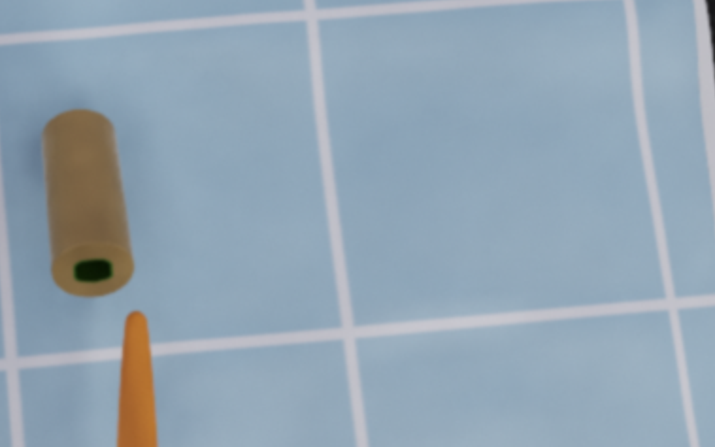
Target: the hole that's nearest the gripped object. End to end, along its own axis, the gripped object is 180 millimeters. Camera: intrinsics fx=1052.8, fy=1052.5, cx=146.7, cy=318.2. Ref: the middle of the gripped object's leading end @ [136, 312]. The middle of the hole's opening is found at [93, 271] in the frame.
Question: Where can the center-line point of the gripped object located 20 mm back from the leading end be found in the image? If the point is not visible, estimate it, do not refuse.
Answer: [136, 402]
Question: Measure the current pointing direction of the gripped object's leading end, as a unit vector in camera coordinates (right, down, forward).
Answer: [-0.01, -0.83, 0.56]
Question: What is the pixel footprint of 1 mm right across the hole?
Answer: 5.2
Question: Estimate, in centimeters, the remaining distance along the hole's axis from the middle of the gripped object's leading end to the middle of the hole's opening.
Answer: 0.66 cm
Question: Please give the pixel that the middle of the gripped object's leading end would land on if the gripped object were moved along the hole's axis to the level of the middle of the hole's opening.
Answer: [132, 286]
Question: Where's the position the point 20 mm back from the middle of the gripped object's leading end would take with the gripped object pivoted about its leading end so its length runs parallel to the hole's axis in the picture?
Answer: [147, 398]
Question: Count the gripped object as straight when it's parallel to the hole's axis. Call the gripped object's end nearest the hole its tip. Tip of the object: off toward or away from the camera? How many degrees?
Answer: Toward, 3°
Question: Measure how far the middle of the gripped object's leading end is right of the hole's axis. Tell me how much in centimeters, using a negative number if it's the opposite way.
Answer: 0.73
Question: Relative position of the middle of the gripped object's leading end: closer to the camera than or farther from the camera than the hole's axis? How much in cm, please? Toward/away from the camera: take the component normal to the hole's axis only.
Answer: Farther, 0.60 cm
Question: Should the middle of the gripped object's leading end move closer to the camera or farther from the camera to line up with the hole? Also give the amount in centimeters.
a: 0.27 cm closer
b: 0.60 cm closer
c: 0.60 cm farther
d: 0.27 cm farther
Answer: b
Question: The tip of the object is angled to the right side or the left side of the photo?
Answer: It is angled to the right side.
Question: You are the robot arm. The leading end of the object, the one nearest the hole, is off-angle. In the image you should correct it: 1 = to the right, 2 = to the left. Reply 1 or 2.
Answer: 2
